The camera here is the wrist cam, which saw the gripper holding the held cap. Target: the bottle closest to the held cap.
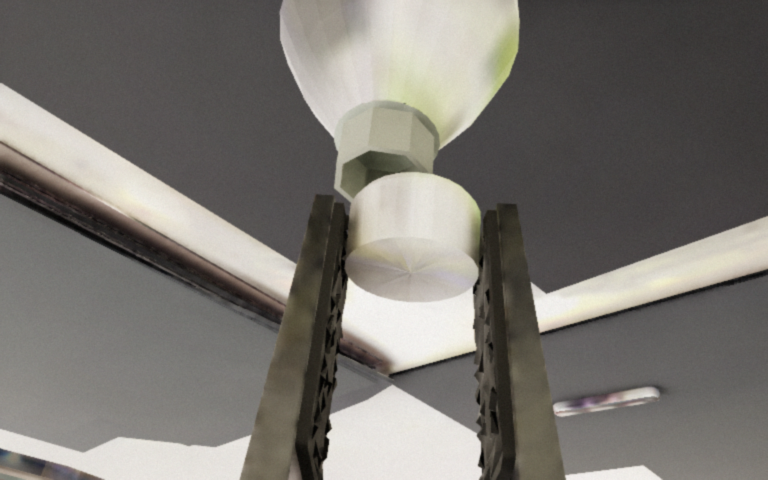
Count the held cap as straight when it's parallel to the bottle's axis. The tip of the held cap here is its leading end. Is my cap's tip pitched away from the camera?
No.

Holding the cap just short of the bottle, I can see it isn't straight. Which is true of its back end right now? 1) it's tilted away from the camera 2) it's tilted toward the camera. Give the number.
1
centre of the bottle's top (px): x=382, y=181
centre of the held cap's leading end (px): x=415, y=208
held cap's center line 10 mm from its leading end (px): x=412, y=246
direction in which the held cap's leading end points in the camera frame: [0.08, -0.85, 0.53]
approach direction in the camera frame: [0.08, -0.79, 0.60]
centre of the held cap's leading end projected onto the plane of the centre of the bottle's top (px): x=416, y=184
